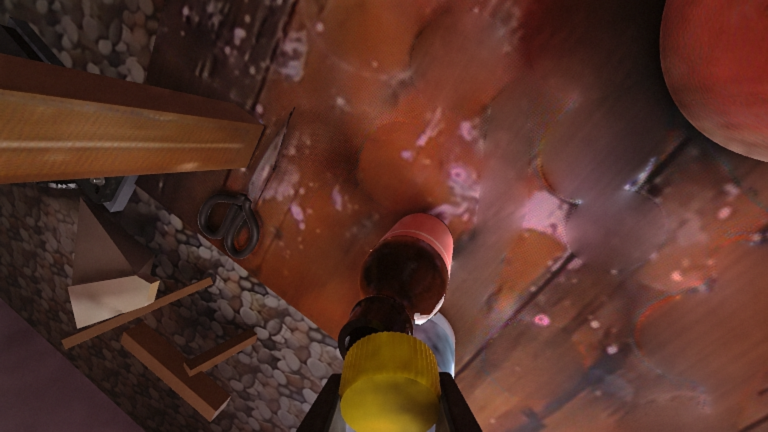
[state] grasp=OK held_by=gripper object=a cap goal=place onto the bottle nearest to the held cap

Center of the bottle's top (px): [369, 349]
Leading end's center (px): [390, 366]
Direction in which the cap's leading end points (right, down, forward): [0.03, -0.38, 0.93]
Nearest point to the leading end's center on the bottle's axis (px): [364, 360]
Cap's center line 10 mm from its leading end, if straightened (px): [381, 391]
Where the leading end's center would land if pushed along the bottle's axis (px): [394, 355]

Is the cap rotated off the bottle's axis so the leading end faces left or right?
Left

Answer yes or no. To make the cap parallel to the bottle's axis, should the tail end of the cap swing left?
Yes

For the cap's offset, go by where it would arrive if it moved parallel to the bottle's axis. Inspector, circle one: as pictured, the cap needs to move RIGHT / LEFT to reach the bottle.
Left

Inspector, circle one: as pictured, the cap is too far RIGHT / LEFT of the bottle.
Right

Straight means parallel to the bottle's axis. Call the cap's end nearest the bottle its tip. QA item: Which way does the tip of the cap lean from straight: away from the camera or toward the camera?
The tip leans 4.2° toward the camera.
